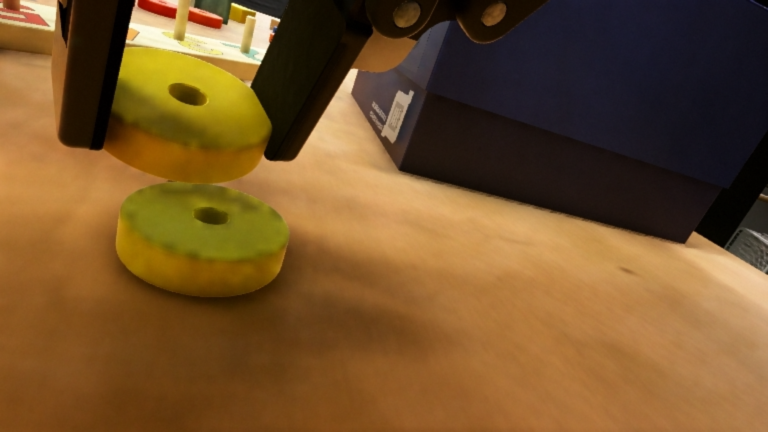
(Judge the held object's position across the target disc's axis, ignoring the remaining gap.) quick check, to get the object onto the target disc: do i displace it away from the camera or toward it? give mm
toward the camera, 8.2 mm
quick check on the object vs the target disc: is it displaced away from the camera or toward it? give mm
away from the camera, 8.2 mm
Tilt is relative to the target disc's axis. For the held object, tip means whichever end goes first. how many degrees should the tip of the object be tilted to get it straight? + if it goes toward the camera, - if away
+15°
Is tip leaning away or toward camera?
away
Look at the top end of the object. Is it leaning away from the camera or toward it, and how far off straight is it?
Toward the camera, 15 degrees
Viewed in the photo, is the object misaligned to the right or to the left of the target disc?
Left
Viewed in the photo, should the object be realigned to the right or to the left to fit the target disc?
Right
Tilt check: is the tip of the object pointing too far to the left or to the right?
left
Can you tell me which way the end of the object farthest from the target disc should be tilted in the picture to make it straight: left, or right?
Left
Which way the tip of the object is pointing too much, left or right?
It points too much to the left.
